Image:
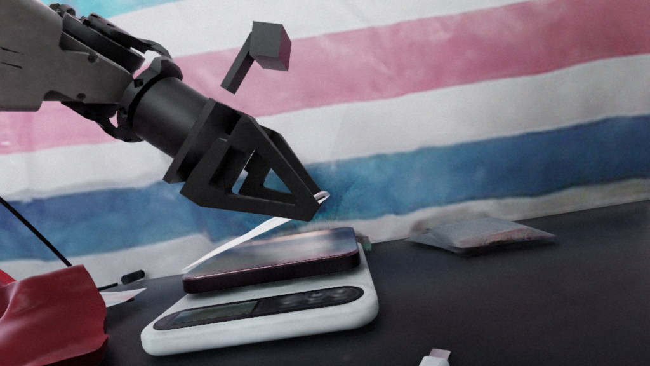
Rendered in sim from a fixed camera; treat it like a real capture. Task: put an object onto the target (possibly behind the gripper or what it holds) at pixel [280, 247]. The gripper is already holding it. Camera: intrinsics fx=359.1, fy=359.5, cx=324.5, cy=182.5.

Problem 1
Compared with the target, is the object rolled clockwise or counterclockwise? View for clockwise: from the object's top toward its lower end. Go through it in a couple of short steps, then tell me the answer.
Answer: Across its lower end, its midline runs from (203, 257) to (327, 199)
Matched to the target, that would run from (202, 258) to (327, 199)
So it's rolled about 2° clockwise
Final answer: Clockwise
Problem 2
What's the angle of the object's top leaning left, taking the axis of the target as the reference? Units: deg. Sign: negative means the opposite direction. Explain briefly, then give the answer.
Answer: Lower end at (264, 228)
10 mm back along its center line: (259, 217)
If it were straight, that would be at (262, 216)
The difference has a component of 3.4 px left
At about 1.24 px/mm, that's 3.4 / 1.24 = 2.7 mm
Its top leans asin(2.7 / 10) = 16° that way, so its lower end points right
Final answer: 16
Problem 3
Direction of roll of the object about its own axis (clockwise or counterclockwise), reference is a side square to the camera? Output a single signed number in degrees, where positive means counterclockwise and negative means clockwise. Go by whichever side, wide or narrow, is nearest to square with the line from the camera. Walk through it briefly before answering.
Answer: Across its lower end, its midline runs from (203, 257) to (327, 199)
Square to the camera, that would run from (197, 261) to (326, 198)
So it's rolled about 17° clockwise
Final answer: -17
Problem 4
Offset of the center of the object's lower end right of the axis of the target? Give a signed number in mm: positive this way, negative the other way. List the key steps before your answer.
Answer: Lower end at (264, 228), target at (280, 247)
Gap along the axis ≈ 18.5 mm
Pushed straight on, it lands at (267, 251)
Its miss has a component of 13.3 px left
Scale that way ≈ 1.22 px/mm
Offset = 13.3 / 1.22 = 10.9 mm
Final answer: -10.9
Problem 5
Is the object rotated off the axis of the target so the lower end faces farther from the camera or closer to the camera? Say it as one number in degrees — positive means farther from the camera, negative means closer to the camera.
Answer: -3
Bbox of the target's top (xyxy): [173, 225, 359, 280]
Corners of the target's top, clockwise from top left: (173, 280), (229, 244), (353, 225), (359, 252)
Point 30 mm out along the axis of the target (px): (275, 212)
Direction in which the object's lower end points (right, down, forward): [0.43, 0.90, 0.01]
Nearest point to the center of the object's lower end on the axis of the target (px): (277, 225)
